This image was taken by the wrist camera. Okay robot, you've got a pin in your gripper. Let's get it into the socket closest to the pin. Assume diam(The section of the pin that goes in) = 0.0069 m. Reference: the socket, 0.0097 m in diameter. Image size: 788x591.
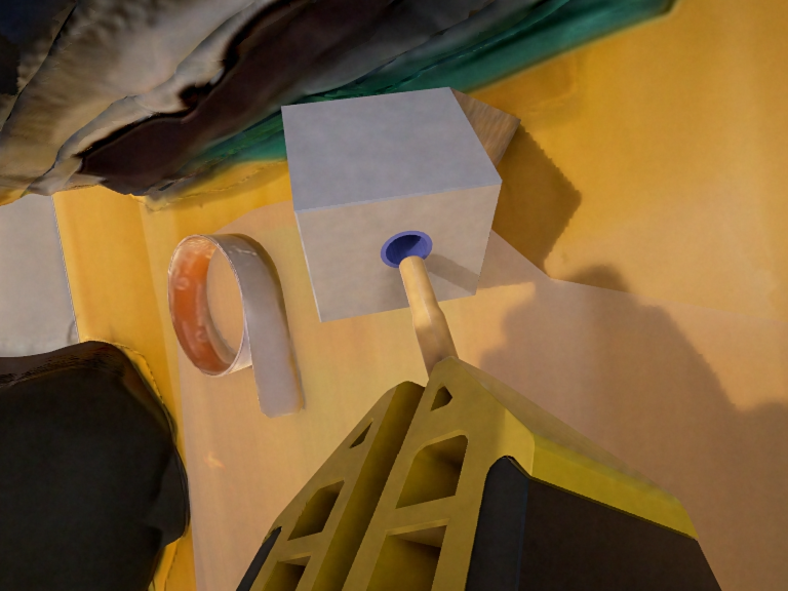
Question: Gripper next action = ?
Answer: Swing the pin's tail end 13.1° towards the camera, pivoting on its leading end. Then slide it straight in.
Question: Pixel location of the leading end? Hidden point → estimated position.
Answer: (410, 260)
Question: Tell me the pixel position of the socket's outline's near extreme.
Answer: (402, 236)
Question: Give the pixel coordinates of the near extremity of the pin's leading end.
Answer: (408, 255)
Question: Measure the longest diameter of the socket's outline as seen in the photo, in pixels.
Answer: 43 px
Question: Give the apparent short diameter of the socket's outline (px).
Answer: 28 px
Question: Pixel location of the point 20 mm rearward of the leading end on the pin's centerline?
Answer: (436, 344)
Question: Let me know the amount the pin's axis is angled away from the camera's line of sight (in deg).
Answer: 63.2°
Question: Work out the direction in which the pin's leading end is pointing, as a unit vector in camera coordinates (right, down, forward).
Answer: [-0.25, -0.88, 0.39]
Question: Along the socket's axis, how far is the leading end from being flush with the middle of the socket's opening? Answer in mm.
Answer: 3.4 mm
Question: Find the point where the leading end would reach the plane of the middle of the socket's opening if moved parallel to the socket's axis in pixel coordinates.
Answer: (406, 250)
